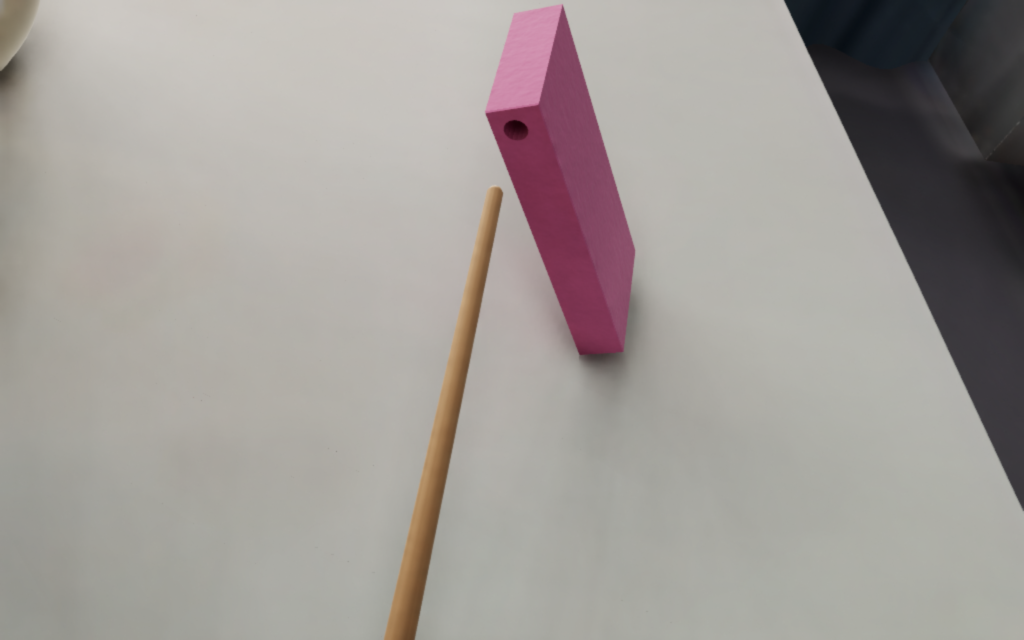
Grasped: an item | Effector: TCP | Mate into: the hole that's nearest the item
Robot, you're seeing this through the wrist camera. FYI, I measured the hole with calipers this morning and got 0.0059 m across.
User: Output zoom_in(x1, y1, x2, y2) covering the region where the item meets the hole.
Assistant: zoom_in(410, 100, 620, 310)
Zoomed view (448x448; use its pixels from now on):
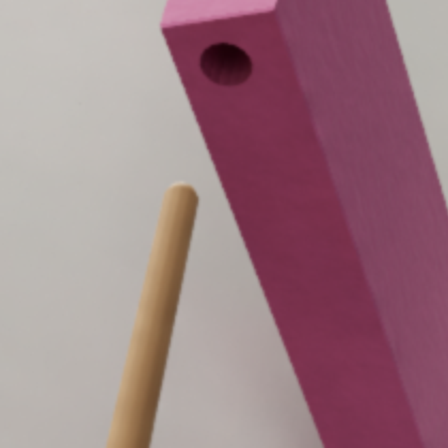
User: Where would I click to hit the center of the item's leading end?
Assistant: [183, 186]
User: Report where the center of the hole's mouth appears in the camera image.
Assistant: [226, 64]
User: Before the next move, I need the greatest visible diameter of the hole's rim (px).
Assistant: 54 px
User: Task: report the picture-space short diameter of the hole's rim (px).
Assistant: 42 px
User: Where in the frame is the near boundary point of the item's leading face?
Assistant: [186, 176]
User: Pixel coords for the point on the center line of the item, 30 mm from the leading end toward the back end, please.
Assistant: [132, 426]
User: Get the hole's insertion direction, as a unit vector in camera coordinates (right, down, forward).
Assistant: [0.16, -0.75, 0.64]
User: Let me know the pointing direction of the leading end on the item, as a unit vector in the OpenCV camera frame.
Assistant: [0.16, -0.87, 0.47]
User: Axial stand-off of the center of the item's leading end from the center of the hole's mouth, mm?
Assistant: 16.8 mm
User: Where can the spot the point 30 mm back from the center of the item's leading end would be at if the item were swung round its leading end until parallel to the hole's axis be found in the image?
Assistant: [130, 388]
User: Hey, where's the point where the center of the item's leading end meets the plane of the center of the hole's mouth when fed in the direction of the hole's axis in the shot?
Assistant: [209, 87]
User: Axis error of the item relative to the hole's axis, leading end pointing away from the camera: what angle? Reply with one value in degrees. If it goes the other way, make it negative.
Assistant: -12
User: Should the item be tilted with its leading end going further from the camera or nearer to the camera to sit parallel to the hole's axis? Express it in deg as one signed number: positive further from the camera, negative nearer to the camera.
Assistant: 12
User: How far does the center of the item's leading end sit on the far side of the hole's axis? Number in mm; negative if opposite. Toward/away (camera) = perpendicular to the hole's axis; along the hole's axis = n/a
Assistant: 3.8
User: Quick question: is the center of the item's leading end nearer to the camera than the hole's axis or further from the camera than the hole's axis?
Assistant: Further
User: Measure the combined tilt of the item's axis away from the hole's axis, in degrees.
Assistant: 12°
